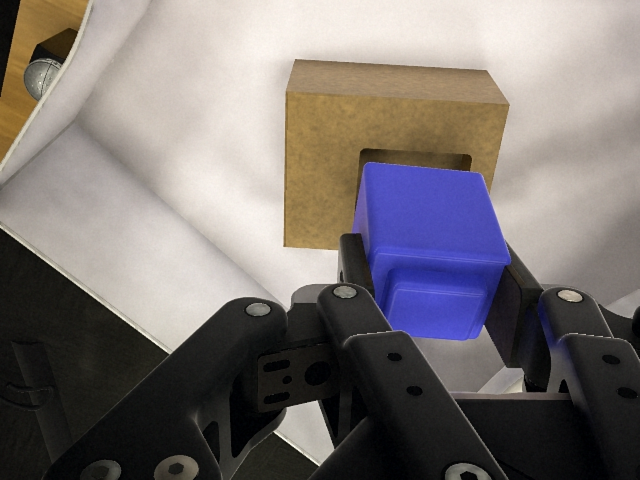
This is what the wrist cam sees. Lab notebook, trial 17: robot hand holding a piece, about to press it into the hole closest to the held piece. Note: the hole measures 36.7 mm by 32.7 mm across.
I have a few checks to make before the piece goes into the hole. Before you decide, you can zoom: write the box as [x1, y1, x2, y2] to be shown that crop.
[290, 20, 610, 340]
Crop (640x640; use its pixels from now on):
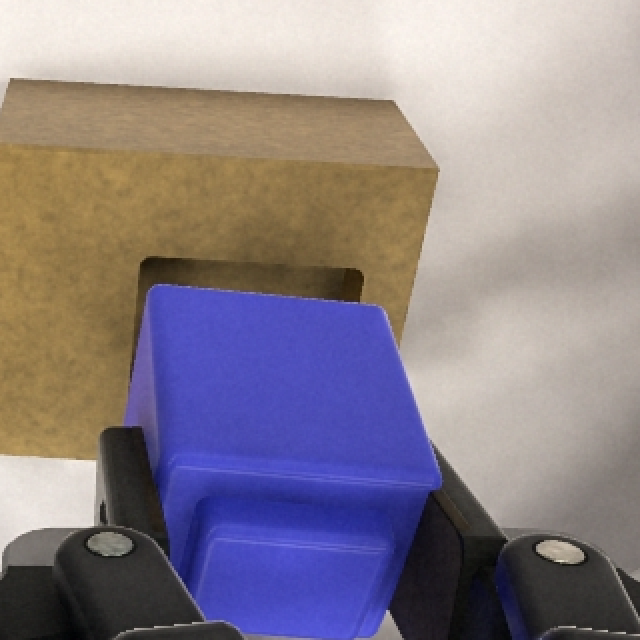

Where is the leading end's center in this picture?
(245, 374)

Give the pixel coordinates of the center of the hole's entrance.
(240, 351)

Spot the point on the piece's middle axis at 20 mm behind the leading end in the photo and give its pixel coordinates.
(260, 459)

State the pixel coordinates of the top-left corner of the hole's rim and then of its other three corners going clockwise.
(140, 255), (366, 269), (332, 439), (125, 426)

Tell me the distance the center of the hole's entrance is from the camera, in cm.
20.3 cm

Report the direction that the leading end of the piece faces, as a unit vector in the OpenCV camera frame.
[0.01, -0.66, 0.76]

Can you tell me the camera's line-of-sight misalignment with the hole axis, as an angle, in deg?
29

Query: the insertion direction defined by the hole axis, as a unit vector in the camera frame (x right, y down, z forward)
[0.04, -0.53, 0.84]

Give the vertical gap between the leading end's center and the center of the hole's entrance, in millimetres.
15.3

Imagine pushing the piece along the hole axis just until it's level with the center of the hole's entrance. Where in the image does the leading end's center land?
(237, 329)

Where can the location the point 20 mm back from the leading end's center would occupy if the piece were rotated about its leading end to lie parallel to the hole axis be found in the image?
(258, 442)

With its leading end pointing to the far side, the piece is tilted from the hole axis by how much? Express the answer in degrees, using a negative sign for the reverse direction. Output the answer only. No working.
-9

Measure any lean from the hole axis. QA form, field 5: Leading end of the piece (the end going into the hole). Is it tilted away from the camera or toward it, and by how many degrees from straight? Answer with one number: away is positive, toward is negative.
-9°

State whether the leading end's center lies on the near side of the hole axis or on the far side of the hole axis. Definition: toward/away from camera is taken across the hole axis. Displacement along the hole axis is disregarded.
Near side

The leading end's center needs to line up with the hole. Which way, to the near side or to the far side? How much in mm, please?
4.2 mm to the far side

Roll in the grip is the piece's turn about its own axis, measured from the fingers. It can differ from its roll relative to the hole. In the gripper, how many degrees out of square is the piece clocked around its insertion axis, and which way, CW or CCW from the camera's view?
4° CW

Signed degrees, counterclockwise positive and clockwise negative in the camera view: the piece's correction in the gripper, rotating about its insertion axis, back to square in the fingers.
4°

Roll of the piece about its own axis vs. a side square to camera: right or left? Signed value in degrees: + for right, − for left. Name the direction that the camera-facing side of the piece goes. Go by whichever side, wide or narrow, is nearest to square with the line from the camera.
20

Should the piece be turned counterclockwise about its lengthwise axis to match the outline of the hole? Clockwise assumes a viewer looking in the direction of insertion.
Yes

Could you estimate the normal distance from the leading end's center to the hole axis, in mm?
4.2
